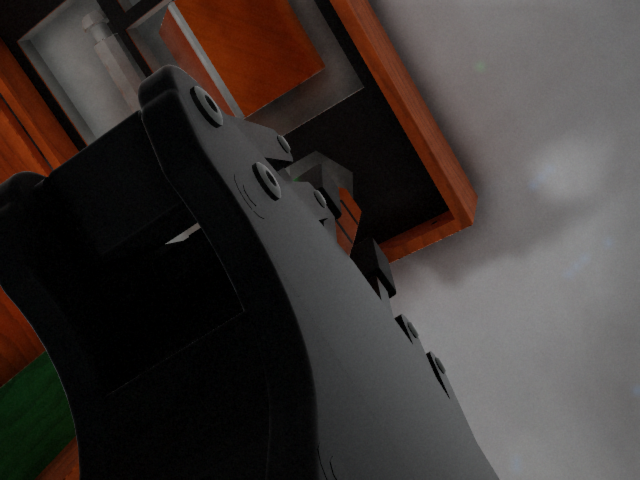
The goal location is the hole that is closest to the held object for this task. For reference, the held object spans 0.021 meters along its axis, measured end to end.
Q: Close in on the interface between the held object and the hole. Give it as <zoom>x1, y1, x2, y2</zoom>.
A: <zoom>230, 80, 440, 290</zoom>
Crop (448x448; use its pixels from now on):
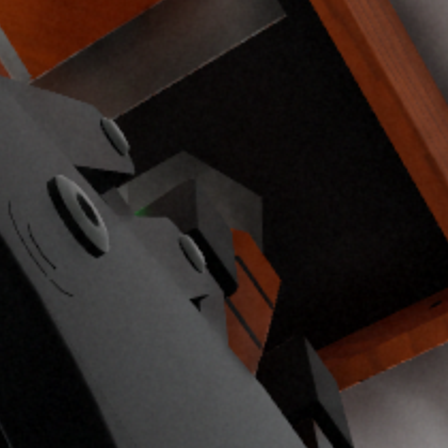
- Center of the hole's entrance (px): [187, 236]
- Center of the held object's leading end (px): [205, 285]
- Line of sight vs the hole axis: 24°
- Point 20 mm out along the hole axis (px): [136, 295]
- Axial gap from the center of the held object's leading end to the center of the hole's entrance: 17.9 mm
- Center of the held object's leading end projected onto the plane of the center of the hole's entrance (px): [245, 232]
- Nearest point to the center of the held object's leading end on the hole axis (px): [142, 289]
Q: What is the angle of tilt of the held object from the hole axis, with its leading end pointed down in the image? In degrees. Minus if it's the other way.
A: -7
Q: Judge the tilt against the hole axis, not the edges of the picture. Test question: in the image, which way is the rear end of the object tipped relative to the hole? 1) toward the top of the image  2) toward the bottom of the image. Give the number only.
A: 2
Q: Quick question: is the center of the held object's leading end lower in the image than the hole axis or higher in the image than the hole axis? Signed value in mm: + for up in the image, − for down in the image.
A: 1.1
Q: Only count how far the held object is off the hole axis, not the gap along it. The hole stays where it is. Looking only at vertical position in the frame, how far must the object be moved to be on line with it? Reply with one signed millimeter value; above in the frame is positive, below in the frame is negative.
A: -1.1 mm
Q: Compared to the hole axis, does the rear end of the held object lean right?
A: Yes
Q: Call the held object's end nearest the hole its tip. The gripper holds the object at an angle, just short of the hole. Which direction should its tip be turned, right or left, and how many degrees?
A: Right, 5 degrees
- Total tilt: 9°
